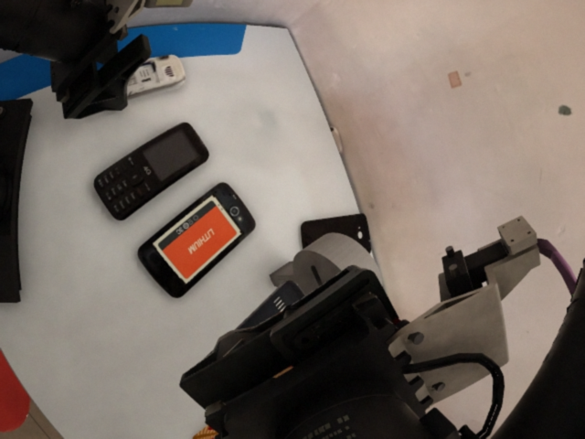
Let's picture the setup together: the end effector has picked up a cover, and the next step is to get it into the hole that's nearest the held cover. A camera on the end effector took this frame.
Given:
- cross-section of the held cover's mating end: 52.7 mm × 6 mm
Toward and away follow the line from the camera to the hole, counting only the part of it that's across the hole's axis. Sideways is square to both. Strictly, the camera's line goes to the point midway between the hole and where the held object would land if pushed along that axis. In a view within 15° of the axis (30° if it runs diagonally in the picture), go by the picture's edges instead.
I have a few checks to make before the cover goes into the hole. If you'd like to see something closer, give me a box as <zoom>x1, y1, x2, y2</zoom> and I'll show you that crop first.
<zoom>270, 250, 380, 360</zoom>
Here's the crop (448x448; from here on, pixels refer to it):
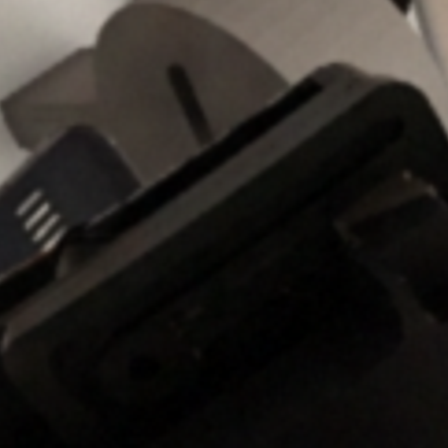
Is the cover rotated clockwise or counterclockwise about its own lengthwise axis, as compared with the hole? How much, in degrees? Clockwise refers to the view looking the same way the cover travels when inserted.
Counterclockwise, 5°
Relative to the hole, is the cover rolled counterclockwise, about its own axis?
Yes
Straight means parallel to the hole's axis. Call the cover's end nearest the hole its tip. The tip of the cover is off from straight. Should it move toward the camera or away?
toward
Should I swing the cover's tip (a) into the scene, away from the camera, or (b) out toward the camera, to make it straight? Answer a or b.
b
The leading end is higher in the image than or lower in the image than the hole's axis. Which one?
Higher
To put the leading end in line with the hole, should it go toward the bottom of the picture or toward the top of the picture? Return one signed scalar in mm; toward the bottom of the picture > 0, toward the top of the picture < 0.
4.9
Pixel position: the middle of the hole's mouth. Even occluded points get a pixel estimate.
(217, 164)
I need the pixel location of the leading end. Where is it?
(145, 194)
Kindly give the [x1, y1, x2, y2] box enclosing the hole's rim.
[167, 64, 266, 256]
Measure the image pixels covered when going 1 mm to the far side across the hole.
2.1
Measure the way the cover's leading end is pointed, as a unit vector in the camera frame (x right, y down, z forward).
[0.59, -0.48, 0.65]
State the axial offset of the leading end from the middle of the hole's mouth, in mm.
18.0 mm
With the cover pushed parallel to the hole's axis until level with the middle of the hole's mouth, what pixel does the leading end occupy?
(200, 151)
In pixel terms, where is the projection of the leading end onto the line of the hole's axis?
(161, 209)
